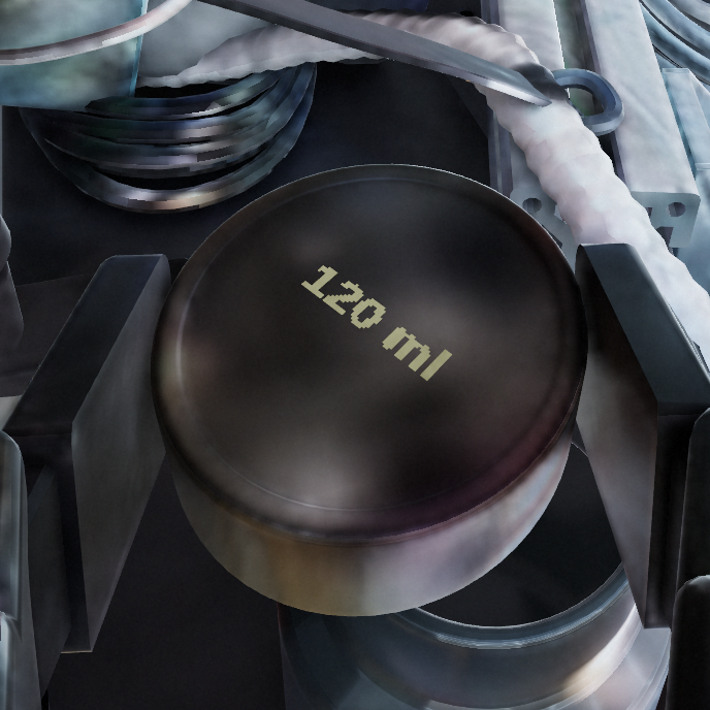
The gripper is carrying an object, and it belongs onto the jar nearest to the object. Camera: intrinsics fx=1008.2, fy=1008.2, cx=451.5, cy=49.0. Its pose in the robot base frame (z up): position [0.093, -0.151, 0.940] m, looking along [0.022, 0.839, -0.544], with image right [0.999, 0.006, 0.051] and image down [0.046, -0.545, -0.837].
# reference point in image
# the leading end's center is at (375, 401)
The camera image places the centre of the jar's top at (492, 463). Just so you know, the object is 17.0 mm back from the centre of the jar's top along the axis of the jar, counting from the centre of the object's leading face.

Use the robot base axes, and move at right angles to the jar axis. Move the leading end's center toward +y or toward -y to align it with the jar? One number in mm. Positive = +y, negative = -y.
4.0
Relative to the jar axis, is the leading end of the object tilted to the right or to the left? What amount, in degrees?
0°
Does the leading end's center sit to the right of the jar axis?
no
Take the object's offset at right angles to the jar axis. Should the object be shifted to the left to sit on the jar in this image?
No
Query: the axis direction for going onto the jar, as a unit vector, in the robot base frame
[0.00, 0.00, -1.00]
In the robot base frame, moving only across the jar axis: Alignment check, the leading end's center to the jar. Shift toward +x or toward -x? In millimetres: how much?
+x, 15.6 mm
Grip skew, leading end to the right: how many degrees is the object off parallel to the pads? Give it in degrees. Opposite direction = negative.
-1
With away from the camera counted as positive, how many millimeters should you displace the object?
4.6 mm
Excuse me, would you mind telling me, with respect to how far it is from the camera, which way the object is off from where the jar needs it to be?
Too near the camera
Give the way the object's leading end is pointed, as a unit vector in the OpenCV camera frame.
[-0.04, 0.78, 0.63]
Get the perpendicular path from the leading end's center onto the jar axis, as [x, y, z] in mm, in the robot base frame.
[15.6, 4.0, 0.0]
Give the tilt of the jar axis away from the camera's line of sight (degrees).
35°
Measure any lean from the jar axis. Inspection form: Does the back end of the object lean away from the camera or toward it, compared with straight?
The back end leans 6° toward the camera.
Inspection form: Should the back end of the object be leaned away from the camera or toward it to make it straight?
The back end should be leaned 6° away from the camera.
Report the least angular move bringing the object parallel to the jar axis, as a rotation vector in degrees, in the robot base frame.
[-6, 1, 0]
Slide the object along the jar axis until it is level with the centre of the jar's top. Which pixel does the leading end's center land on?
(374, 486)
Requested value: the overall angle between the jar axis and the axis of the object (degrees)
6°
